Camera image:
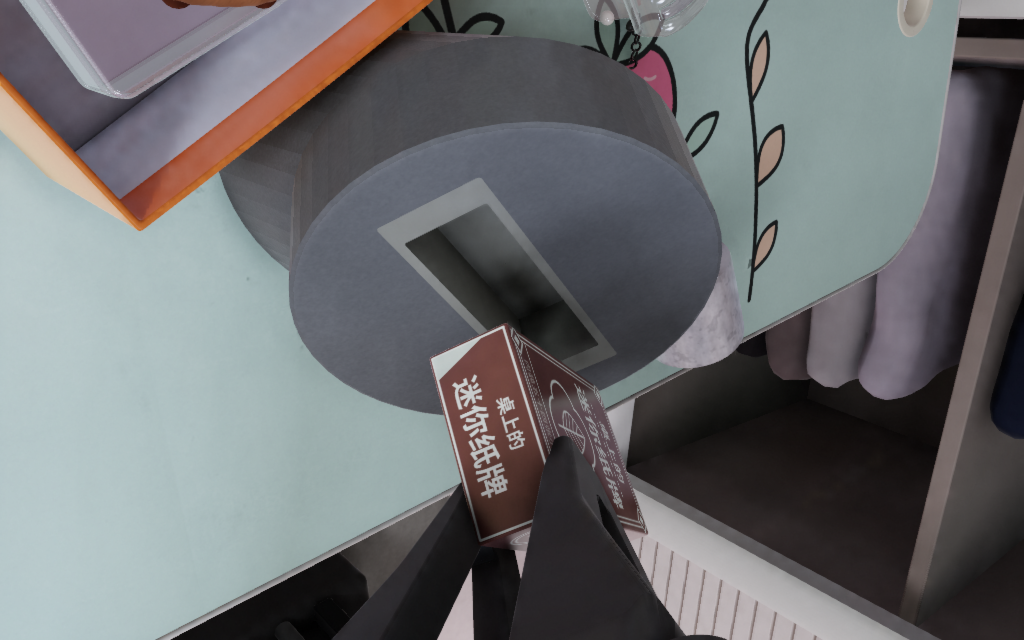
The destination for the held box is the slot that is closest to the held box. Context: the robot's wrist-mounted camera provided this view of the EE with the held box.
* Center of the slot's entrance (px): (510, 299)
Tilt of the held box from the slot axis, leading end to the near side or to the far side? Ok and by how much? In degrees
Near side, 14 deg
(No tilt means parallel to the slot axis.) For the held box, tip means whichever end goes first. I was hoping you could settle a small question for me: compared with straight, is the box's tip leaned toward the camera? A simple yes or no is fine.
Yes
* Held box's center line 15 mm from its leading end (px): (540, 431)
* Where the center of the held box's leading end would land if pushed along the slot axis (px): (510, 307)
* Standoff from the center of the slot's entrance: 21 mm
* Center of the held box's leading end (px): (522, 373)
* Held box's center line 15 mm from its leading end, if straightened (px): (532, 426)
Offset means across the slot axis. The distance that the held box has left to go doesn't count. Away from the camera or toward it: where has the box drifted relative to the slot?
Away from it
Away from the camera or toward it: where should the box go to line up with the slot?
Toward it
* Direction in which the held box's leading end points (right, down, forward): [-0.27, -0.87, 0.41]
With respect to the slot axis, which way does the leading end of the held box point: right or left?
Left
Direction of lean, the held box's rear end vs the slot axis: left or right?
Right
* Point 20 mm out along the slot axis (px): (522, 362)
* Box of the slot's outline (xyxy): [403, 202, 599, 374]
